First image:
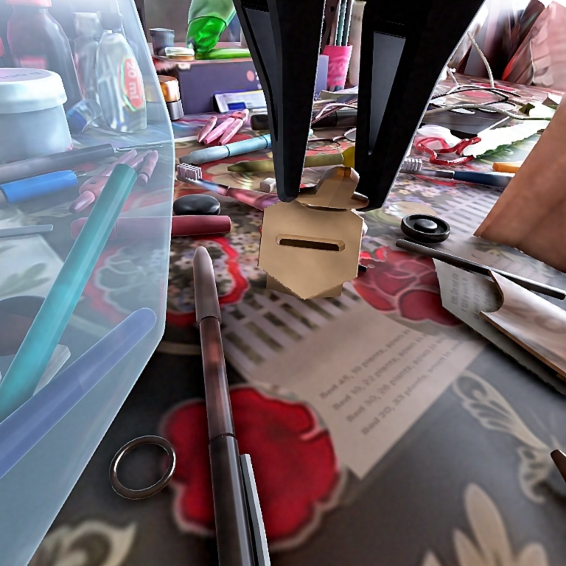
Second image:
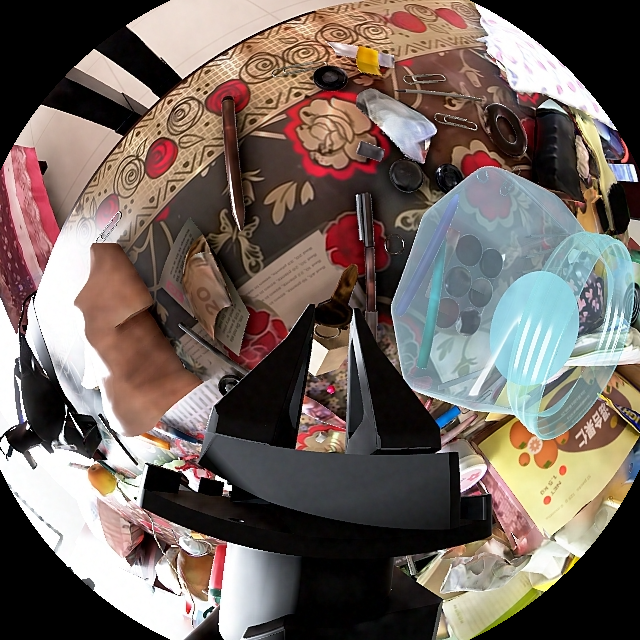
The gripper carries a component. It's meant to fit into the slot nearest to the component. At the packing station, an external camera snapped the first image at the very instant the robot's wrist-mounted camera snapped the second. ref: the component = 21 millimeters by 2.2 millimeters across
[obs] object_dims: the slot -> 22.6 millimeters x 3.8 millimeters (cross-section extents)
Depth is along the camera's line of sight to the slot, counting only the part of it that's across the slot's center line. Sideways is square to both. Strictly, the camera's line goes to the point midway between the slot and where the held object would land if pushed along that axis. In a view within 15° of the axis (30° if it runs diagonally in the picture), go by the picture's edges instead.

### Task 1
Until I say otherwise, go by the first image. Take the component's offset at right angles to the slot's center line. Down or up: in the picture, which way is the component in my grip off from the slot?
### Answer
up

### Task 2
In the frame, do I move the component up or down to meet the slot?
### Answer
down

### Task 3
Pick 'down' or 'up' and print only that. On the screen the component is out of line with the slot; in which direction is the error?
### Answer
up

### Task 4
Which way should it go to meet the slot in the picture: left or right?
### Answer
Left

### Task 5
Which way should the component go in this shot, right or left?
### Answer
It should go left.

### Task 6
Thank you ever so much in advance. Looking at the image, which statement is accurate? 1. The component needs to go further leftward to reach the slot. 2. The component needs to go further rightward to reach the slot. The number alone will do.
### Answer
1
